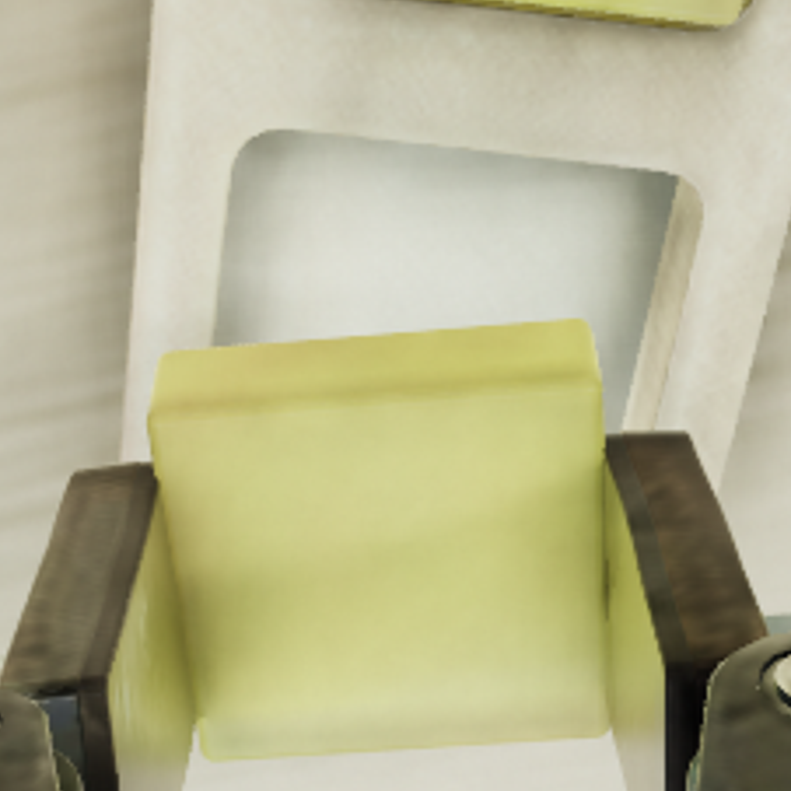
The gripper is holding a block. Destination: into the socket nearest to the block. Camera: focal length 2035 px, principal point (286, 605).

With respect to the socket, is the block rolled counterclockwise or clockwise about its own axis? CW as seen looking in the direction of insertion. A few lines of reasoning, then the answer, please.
Across its leading end, its midline runs from (184, 526) to (595, 496)
Matched to the socket, that would run from (183, 488) to (591, 534)
So it's rolled about 12° counterclockwise
Answer: counterclockwise

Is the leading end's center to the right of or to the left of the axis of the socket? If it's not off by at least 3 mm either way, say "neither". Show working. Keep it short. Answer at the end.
Leading end at (388, 511), socket at (438, 368)
Gap along the axis ≈ 20.2 mm
Pushed straight in, it lands at (380, 399)
Its miss has a component of 60.7 px left
Scale that way ≈ 11.51 px/mm
Offset = 60.7 / 11.51 = 5.3 mm
Answer: left

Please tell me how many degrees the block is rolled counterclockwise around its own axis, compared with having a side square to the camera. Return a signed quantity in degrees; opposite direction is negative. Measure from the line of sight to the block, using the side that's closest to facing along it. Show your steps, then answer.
Across its leading end, its midline runs from (184, 526) to (595, 496)
Square to the camera, that would run from (182, 514) to (595, 508)
So it's rolled about 4° counterclockwise
Answer: 4

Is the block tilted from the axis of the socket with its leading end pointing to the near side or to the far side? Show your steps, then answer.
Leading end at (388, 511)
10 mm back along its center line: (388, 581)
If it were straight, that would be at (392, 576)
The difference has a component of 4.0 px to the far side
At about 11.44 px/mm, that's 4.0 / 11.44 = 0.3 mm
Its rear end leans asin(0.3 / 10) = 2° that way, so its leading end points to the near side
Answer: near side

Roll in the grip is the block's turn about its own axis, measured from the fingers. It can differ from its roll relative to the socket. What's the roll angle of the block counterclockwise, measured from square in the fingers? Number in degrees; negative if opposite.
1

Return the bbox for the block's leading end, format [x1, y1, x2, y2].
[155, 311, 600, 687]

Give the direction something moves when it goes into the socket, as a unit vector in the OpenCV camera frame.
[0.01, -0.53, 0.85]

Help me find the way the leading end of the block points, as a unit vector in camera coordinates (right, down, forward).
[0.04, -0.56, 0.83]
